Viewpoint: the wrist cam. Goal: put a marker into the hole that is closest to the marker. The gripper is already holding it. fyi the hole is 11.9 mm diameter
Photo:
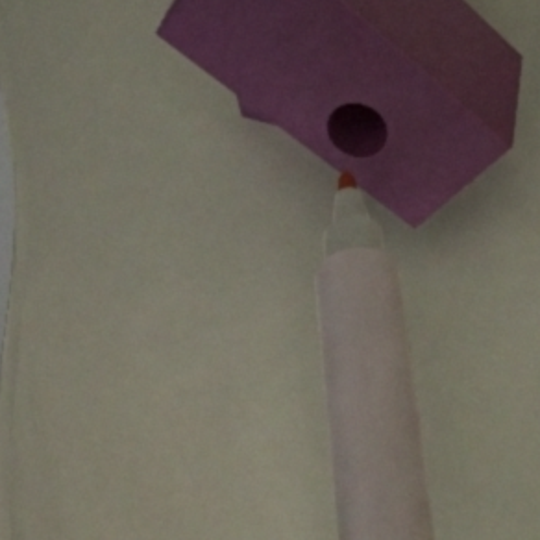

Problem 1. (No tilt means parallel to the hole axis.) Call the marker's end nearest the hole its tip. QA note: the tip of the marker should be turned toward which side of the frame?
Right
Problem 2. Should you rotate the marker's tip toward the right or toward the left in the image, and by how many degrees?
Toward the right, 16°
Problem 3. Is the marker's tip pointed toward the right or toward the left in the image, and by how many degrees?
Toward the left, 16°
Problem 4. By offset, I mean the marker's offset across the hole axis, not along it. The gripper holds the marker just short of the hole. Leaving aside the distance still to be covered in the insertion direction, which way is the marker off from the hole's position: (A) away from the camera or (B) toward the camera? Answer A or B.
B
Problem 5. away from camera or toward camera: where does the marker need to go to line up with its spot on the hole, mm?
away from camera, 0.7 mm
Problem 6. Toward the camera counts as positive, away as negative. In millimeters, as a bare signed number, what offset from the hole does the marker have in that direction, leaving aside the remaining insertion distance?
0.7
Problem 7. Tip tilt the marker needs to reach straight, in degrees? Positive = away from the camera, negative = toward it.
+4°
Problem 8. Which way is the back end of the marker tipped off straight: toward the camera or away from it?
The back end is tipped away from the camera.
